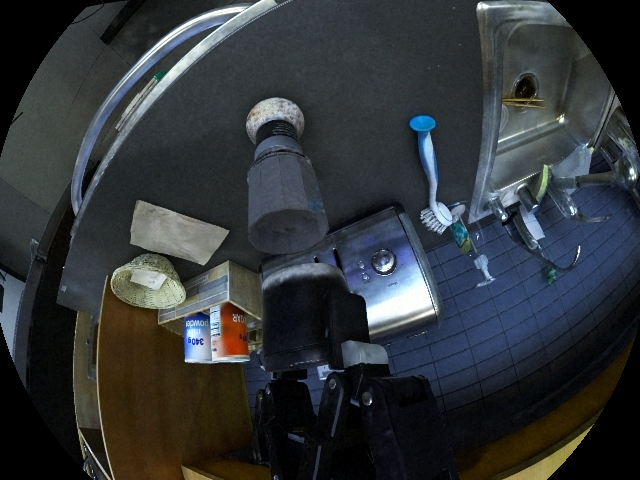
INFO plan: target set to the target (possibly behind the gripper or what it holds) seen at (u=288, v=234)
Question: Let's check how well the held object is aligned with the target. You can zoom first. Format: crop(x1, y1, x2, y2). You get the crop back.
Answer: crop(80, 150, 360, 430)
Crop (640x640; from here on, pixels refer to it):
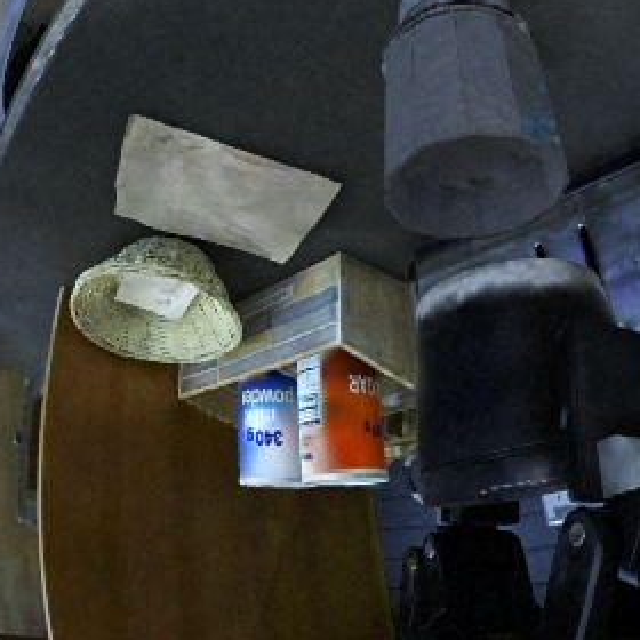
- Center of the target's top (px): (477, 193)
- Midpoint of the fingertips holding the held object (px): (532, 361)
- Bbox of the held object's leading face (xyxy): [416, 256, 599, 333]
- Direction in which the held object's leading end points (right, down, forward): [-0.20, -0.83, 0.53]
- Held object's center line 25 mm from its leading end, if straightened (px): (524, 389)
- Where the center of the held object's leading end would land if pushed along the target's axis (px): (497, 228)
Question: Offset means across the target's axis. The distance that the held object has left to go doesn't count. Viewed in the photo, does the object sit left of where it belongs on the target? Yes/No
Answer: No
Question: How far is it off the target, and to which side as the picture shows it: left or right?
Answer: 3.9 mm to the right
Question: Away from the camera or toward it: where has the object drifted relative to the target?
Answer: Away from it
